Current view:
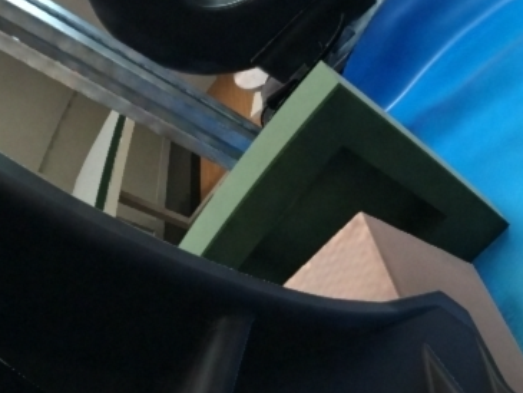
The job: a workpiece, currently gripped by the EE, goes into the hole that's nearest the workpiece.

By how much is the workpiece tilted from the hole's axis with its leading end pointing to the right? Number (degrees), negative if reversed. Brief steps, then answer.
Leading end at [362, 295]
10 mm back along its center line: [372, 320]
If it were straight, that would be at [374, 318]
The difference has a component of 2.4 px to the left
At about 3.14 px/mm, that's 2.4 / 3.14 = 0.8 mm
Its back end leans asin(0.8 / 10) = 5° that way, so its leading end points to the right
Answer: 5
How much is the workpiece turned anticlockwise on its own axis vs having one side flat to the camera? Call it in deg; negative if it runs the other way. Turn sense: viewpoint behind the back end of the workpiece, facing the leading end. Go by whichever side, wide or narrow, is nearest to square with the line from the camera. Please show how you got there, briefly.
Across its leading end, its midline runs from [309, 338] to [427, 242]
Square to the camera, that would run from [282, 325] to [442, 263]
So it's rolled about 34° anticlockwise
Answer: 34
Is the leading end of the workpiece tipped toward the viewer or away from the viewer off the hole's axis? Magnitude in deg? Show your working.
Leading end at [362, 295]
10 mm back along its center line: [372, 320]
If it were straight, that would be at [374, 318]
The difference has a component of 1.3 px away from the viewer
At about 1.6 px/mm, that's 1.3 / 1.6 = 0.8 mm
Its back end leans asin(0.8 / 10) = 5° that way, so its leading end points toward the viewer
Answer: toward, 5°
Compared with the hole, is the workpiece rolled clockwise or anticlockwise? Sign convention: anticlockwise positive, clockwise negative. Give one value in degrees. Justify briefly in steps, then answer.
Across its leading end, its midline runs from [309, 338] to [427, 242]
Matched to the hole, that would run from [307, 338] to [428, 242]
So it's rolled about 2° anticlockwise
Answer: 2
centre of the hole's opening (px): [347, 243]
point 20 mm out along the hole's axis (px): [367, 283]
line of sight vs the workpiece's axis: 61°
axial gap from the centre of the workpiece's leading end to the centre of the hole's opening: 23.1 mm
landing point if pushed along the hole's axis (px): [339, 248]
